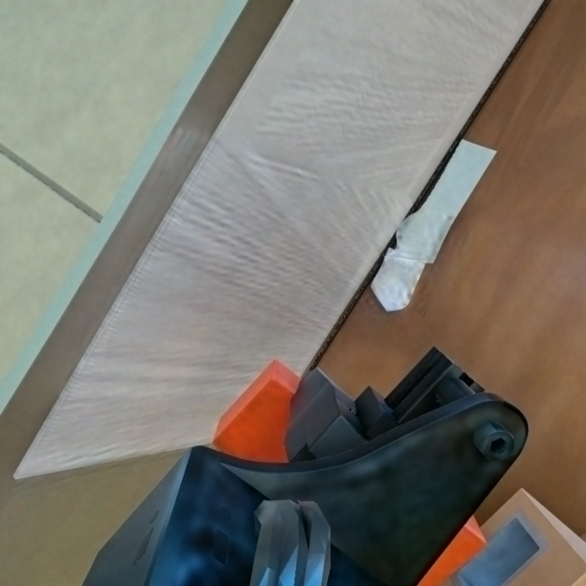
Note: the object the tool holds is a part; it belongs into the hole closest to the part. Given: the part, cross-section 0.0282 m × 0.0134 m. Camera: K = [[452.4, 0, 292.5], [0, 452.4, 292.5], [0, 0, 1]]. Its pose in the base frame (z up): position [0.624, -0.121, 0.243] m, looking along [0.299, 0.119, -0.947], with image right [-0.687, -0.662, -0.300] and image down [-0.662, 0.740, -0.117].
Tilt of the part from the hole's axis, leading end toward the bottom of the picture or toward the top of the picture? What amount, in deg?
1 degree up

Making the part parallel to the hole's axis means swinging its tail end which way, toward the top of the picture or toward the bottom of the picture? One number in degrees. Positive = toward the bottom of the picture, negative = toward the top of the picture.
-1

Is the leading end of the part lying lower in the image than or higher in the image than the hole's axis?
Lower

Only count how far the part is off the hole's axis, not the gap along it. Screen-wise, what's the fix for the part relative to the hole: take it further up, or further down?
Take it further up on the screen.

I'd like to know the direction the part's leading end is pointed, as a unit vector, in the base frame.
[-0.89, -0.02, -0.46]

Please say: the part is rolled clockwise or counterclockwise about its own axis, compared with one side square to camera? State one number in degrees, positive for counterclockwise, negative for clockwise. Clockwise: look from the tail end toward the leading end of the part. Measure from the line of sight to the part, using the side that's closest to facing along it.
-28

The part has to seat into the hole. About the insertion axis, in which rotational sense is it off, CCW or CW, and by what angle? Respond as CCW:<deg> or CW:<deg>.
CW:7

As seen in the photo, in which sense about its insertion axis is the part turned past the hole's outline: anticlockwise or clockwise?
clockwise

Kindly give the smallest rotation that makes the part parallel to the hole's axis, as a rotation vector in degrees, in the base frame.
[0, 1, -1]

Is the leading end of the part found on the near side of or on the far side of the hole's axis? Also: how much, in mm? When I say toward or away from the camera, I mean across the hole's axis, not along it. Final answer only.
1 mm to the near side

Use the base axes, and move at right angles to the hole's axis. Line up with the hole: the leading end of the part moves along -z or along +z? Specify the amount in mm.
3 mm -z

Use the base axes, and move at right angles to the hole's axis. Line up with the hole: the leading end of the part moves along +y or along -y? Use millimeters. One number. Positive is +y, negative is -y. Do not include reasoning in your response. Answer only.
-7

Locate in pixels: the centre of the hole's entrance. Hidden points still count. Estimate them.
(496, 561)

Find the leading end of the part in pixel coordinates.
(448, 554)

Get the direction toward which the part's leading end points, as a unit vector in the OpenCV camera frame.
[0.76, 0.63, 0.17]

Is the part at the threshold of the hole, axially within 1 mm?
No

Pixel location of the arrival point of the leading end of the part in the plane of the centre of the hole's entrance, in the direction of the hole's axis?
(484, 583)
